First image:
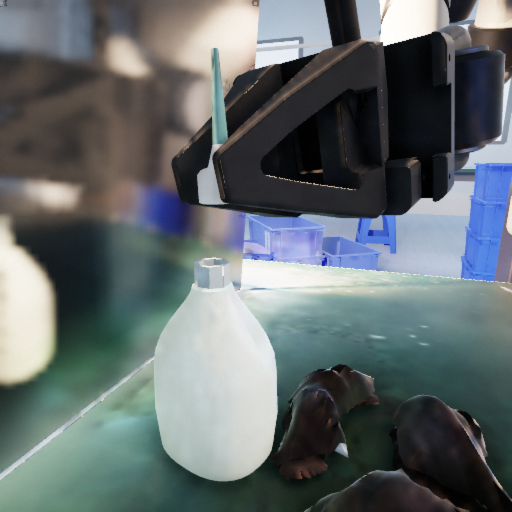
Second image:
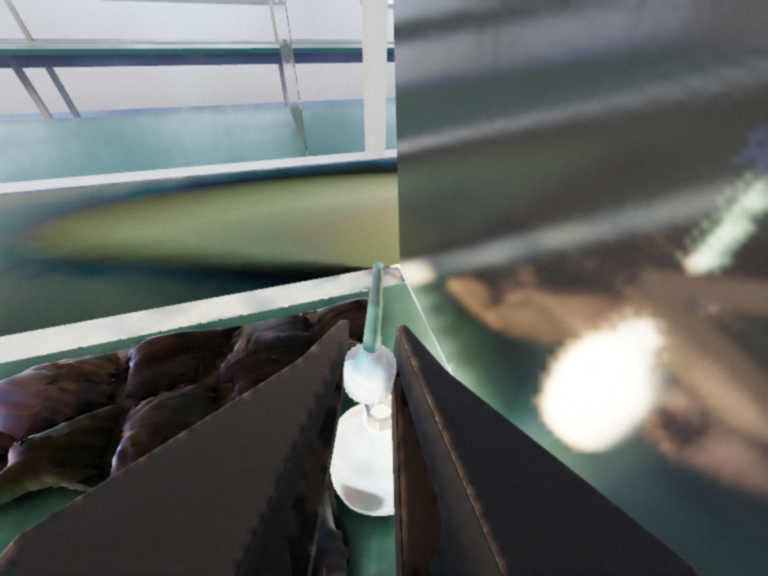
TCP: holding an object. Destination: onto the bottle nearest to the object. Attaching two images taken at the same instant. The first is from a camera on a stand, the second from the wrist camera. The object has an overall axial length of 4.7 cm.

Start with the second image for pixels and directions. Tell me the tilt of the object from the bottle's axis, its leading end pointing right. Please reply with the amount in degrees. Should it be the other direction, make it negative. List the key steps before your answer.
Leading end at (368, 380)
30 mm back along its center line: (373, 317)
If it were straight, that would be at (366, 316)
The difference has a component of 7.3 px right
At about 3.97 px/mm, that's 7.3 / 3.97 = 1.8 mm
Its back end leans asin(1.8 / 30) = 3° that way, so its leading end points left
Answer: -3
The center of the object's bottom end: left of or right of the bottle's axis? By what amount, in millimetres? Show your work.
Leading end at (368, 380), bottle at (381, 406)
Gap along the axis ≈ 20.7 mm
Pushed straight on, it lands at (369, 412)
Its miss has a component of 11.5 px left
Scale that way ≈ 2.73 px/mm
Offset = 11.5 / 2.73 = 4.2 mm
Answer: left, 4.2 mm
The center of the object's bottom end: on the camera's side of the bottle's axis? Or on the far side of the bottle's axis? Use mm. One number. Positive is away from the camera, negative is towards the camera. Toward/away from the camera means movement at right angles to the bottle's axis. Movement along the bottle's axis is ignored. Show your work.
The second image: leading end at (368, 380), bottle at (381, 406)
The first image: leading end at (224, 202), bottle at (211, 262)
Let g be the gap along the axis, d the offset away from the second image's camera, and s the offset to the right in the second image
s ≈ -4.2 mm
In the second image it looks 7.4 mm out along the axis: 0.46 g + 0.89 d + 0.03 s = 7.4
In the first image it looks 19.7 mm out along the axis: 0.96 g - 0.2 d + 0.18 s = 19.7
Solving: g = 20.8 mm, d = -2.3 mm
Answer: -2.3
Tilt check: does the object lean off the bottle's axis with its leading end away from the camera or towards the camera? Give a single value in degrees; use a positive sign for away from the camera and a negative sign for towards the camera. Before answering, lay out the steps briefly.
If it were straight, the object would be seen about 31° from end-on
It's seen about 31° from end-on
Its back end leans 31 - 31 = 0°
Answer: 0
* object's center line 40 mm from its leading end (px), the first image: (216, 72)
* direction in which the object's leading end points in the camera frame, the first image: [0.04, 0.98, 0.21]
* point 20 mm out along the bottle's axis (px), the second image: (381, 375)
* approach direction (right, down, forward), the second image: [-0.02, 0.75, 0.66]
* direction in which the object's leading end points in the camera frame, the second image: [-0.08, 0.74, 0.67]
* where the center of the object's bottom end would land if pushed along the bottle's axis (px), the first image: (225, 262)
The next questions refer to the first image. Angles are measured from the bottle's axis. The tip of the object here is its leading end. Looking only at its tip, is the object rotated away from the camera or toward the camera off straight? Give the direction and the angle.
Toward the camera, 3°
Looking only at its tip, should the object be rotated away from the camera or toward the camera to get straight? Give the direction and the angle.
Away from the camera, 3°
